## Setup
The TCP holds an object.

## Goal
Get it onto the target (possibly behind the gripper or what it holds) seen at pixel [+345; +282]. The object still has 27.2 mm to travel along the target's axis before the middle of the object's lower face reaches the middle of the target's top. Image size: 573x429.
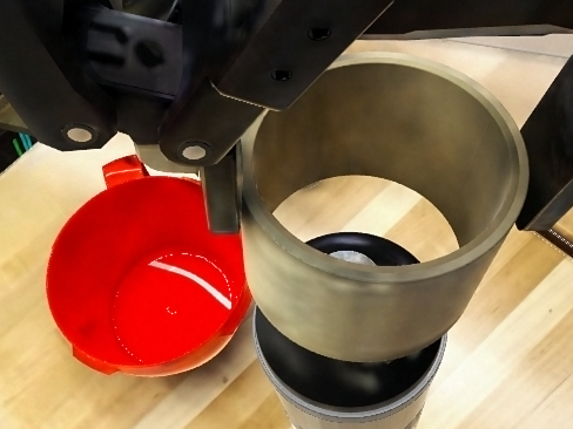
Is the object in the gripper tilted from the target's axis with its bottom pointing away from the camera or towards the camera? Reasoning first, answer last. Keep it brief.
If it were straight, the object would be seen about 24° from end-on
It's seen about 30° from end-on
Its top leans 30 - 24 = 6° away from the camera, so its bottom points towards the camera
Answer: towards

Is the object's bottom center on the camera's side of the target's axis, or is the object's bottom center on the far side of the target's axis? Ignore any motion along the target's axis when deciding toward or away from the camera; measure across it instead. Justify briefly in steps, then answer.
Bottom at [358, 256], target at [345, 282]
Gap along the axis ≈ 27.2 mm
Pushed straight on, it lands at [358, 291]
Its miss has a component of 9.9 px towards the camera
Scale that way ≈ 2.9 px/mm
Offset = 9.9 / 2.9 = 3.4 mm
Answer: camera's side

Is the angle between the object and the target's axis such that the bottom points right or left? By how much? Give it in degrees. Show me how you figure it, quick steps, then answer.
Bottom at [358, 256]
30 mm back along its center line: [370, 195]
If it were straight, that would be at [357, 206]
The difference has a component of 12.9 px right
At about 4.2 px/mm, that's 12.9 / 4.2 = 3.1 mm
Its top leans asin(3.1 / 30) = 6° that way, so its bottom points left
Answer: 6 degrees left

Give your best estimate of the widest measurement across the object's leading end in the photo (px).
232

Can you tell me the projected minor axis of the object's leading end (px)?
195

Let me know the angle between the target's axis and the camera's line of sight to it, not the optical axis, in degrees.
22

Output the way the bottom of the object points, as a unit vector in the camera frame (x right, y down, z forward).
[0.07, 0.44, 0.89]
